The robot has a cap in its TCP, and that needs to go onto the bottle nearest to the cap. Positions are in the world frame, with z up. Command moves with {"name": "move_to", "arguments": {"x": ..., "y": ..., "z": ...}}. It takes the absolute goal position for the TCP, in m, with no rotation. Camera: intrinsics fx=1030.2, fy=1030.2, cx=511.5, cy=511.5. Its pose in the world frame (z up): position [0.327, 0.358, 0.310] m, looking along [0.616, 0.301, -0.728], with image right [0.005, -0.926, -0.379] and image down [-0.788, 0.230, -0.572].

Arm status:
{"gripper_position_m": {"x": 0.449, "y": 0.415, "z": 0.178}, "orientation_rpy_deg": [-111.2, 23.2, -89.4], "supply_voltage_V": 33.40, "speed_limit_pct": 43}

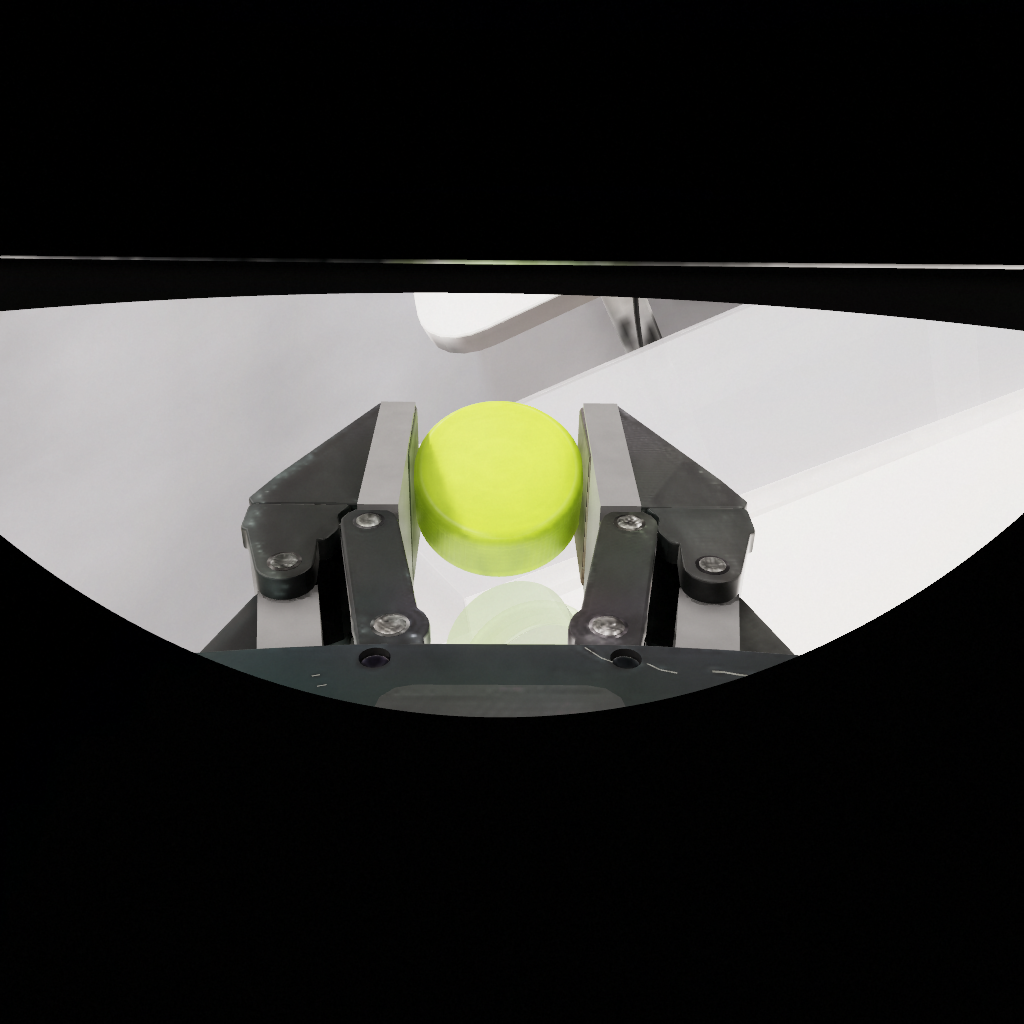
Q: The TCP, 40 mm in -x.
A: {"name": "move_to", "arguments": {"x": 0.409, "y": 0.415, "z": 0.178}}
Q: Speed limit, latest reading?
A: 43%
